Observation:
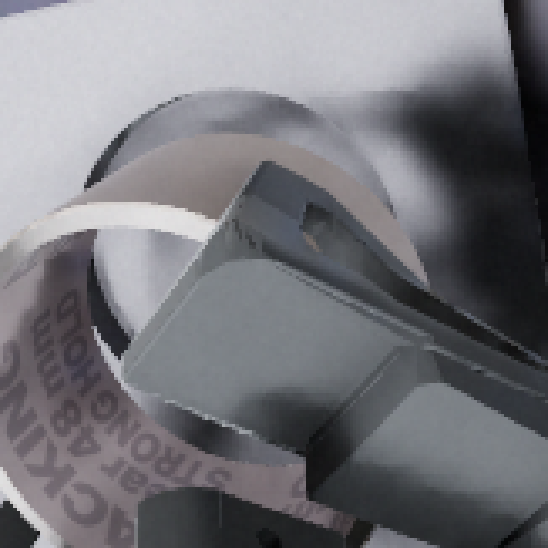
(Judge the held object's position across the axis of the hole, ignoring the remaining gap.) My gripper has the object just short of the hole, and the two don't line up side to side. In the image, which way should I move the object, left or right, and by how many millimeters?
Left, 9.3 mm

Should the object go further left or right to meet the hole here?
left

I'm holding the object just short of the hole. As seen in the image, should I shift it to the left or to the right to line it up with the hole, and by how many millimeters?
To the left, 9.3 mm

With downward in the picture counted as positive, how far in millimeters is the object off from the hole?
+6.4 mm

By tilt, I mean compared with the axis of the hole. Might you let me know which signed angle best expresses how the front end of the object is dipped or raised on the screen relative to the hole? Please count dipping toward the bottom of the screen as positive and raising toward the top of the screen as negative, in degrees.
-9°

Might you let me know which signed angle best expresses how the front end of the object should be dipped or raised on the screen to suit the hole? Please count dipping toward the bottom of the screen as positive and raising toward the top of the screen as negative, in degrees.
+9°

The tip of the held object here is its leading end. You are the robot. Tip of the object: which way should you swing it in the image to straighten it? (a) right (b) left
b
